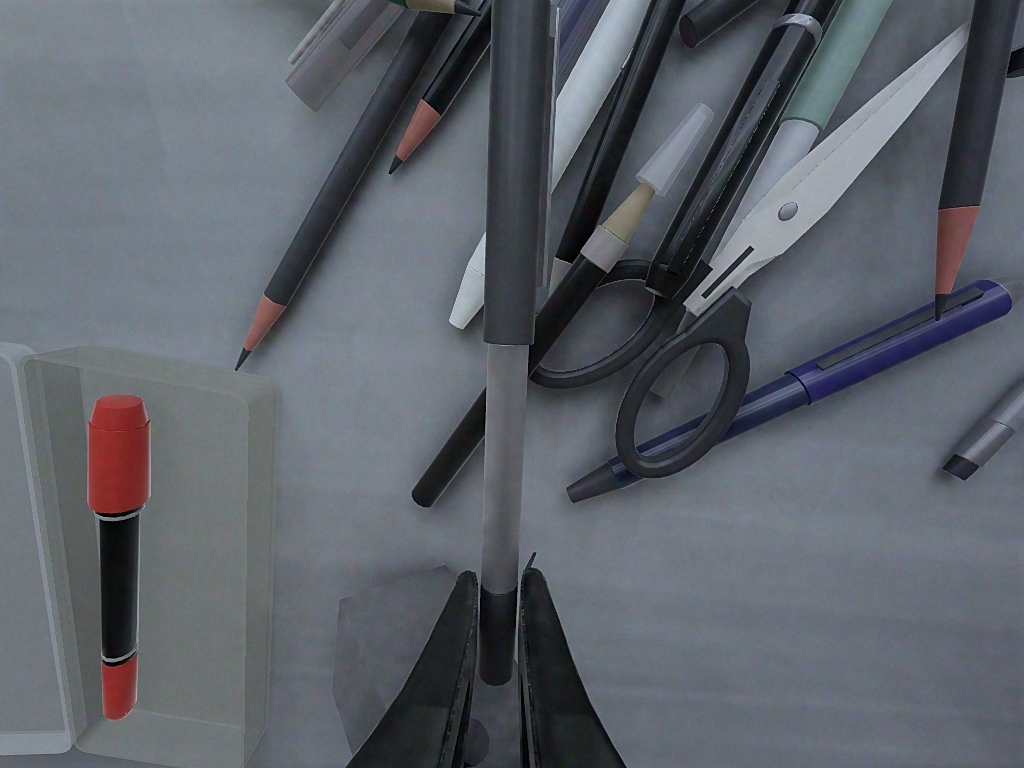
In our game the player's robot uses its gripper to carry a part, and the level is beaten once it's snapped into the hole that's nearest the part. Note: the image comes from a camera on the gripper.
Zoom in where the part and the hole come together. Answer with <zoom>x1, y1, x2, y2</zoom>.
<zoom>400, 518, 650, 768</zoom>
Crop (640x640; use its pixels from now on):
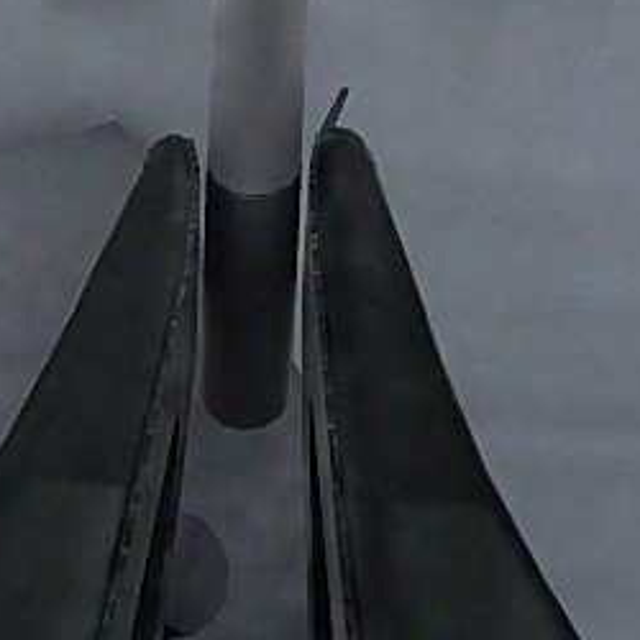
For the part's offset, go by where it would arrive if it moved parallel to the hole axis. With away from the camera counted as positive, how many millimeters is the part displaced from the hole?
2.7 mm
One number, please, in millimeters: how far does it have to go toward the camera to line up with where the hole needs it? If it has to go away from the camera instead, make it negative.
+2.7 mm
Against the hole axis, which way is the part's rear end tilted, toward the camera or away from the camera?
away
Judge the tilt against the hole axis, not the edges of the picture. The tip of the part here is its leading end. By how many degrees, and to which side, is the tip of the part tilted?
8.6° to the right
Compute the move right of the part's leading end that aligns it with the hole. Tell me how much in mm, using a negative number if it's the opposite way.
-3.3
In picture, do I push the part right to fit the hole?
No
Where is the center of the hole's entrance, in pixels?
(171, 571)
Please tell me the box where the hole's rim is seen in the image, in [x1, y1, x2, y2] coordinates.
[112, 510, 229, 639]
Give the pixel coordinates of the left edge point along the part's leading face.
(200, 384)
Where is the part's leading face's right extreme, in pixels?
(291, 397)
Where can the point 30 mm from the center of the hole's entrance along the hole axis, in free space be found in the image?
(221, 328)
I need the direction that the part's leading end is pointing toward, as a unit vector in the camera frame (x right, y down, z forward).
[-0.04, 0.98, 0.20]
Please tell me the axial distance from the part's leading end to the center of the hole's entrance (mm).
20.7 mm
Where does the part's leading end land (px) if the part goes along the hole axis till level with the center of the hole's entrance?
(210, 551)
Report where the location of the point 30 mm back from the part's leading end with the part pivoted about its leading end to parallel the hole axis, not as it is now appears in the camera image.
(305, 123)
